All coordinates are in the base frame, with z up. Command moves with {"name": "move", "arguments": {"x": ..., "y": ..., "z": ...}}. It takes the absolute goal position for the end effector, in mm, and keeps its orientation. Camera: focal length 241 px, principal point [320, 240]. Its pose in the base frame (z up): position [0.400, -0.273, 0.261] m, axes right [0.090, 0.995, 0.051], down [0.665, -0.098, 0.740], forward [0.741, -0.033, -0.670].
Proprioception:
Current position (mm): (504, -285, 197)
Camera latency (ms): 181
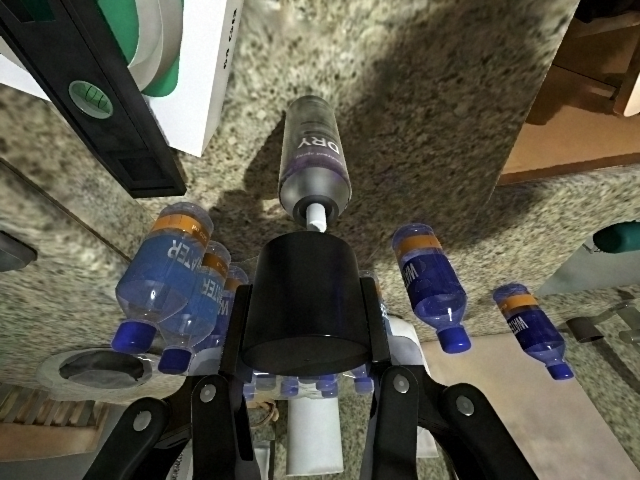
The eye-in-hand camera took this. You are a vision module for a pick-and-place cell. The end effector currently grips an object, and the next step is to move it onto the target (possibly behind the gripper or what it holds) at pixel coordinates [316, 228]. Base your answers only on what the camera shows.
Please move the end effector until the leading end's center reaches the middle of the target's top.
{"name": "move", "arguments": {"x": 506, "y": -279, "z": 170}}

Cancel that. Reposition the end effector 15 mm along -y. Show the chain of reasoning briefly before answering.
Now at (504, -285, 197)
Move by (0, -15, 0)
x: 504 + 0 = 504
y: -285 - 15 = -300
z: 197 + 0 = 197
Final answer: {"name": "move", "arguments": {"x": 504, "y": -300, "z": 197}}
